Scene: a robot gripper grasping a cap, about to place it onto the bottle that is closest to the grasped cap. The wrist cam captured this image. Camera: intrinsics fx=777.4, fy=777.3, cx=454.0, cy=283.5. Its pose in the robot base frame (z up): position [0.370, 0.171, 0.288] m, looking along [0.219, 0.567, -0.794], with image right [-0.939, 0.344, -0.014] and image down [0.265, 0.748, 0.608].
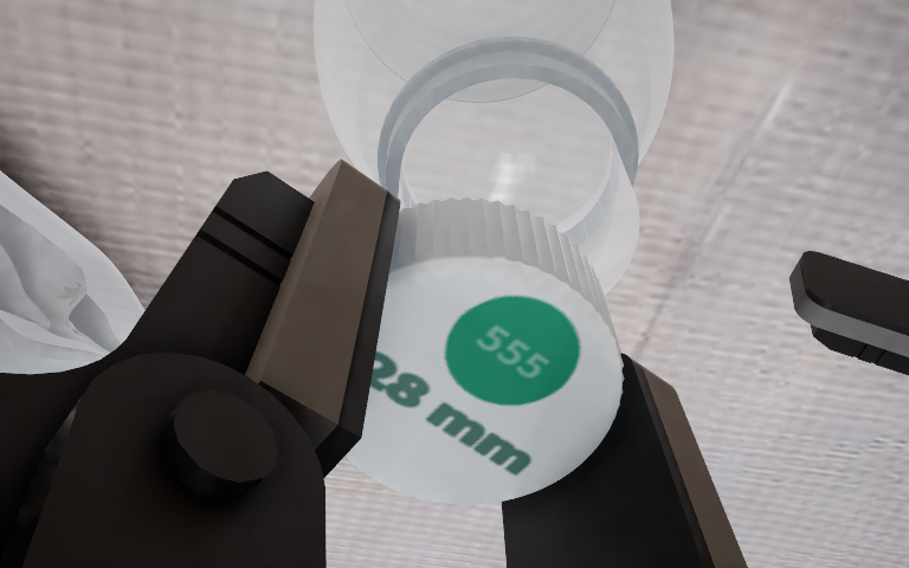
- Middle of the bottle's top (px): (516, 237)
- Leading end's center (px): (463, 324)
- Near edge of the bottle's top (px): (515, 123)
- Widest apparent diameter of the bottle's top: 245 px
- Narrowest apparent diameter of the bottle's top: 204 px
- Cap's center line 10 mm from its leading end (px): (463, 380)
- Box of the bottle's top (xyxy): [394, 123, 639, 329]
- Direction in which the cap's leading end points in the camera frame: [0.01, -0.51, 0.86]
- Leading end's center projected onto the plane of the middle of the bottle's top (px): (463, 302)
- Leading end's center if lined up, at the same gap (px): (518, 257)
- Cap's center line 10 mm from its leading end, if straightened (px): (463, 389)
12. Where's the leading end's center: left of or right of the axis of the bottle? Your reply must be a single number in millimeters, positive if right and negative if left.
-6.1
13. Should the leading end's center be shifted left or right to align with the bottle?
Right
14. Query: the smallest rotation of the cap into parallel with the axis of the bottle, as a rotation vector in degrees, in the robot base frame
[-6, 2, 0]
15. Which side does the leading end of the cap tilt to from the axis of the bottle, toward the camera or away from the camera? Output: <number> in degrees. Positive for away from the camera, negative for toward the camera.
7
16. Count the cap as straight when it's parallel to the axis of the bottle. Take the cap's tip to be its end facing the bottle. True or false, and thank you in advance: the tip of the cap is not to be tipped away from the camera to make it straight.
True
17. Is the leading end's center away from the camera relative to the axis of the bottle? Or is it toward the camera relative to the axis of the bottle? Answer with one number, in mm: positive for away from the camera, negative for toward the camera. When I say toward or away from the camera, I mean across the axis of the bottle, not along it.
8.7
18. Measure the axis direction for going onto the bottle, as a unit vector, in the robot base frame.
[0.00, 0.00, -1.00]
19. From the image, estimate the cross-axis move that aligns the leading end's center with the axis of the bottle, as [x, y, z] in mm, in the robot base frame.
[-8.4, -6.6, 0.0]
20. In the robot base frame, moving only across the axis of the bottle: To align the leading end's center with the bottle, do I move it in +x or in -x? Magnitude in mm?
-x, 8.4 mm
